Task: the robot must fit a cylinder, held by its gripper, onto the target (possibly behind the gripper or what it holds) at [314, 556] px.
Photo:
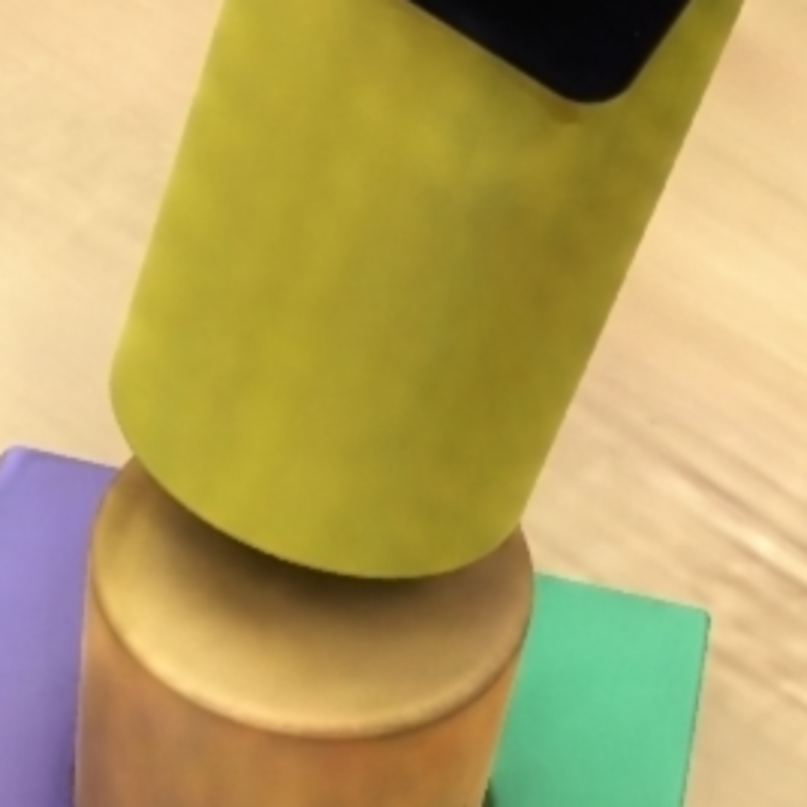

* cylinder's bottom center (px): (319, 434)
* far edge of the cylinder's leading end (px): (331, 311)
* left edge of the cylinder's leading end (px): (108, 370)
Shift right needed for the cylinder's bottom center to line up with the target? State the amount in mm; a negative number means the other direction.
1
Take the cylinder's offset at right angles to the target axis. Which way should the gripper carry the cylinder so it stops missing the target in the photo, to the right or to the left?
It should carry it to the right.
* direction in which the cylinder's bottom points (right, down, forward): [-0.31, 0.72, 0.62]
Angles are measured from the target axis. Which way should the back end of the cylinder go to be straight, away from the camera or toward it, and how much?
Toward the camera, 11 degrees.
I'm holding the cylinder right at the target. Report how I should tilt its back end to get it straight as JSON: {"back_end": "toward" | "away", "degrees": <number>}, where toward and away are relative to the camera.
{"back_end": "toward", "degrees": 11}
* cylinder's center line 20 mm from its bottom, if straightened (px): (344, 270)
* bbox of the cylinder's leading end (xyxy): [107, 298, 524, 583]
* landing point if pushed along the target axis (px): (310, 488)
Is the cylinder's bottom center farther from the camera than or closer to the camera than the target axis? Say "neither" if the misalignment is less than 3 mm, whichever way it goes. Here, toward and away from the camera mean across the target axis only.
farther
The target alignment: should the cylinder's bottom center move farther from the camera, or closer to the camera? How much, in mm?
8 mm closer
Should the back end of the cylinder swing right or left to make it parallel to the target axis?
left
